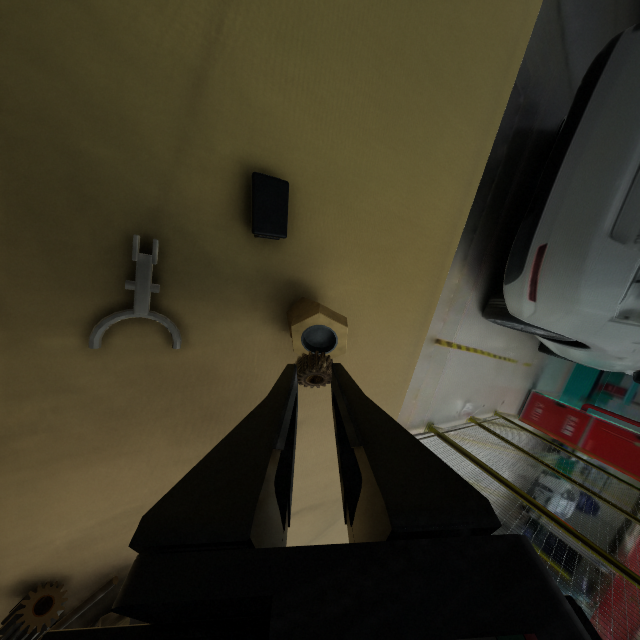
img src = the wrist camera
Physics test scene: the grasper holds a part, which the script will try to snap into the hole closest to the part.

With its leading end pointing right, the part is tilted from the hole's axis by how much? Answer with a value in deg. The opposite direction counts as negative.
-6

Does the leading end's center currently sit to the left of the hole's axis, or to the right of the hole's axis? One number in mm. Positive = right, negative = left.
-1.8

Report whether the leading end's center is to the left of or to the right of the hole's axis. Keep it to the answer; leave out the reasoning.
Left

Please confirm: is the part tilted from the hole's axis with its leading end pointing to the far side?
No
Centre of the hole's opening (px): [319, 340]
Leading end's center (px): [314, 362]
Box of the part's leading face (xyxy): [295, 350, 332, 371]
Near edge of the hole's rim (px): [320, 326]
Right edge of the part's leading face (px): [332, 362]
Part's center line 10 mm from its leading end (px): [314, 378]
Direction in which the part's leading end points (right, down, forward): [-0.04, -0.71, 0.70]
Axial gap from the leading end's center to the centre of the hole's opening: 21.2 mm
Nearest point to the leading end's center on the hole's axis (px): [317, 362]
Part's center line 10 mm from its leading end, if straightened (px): [312, 375]
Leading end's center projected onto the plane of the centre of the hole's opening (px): [316, 339]
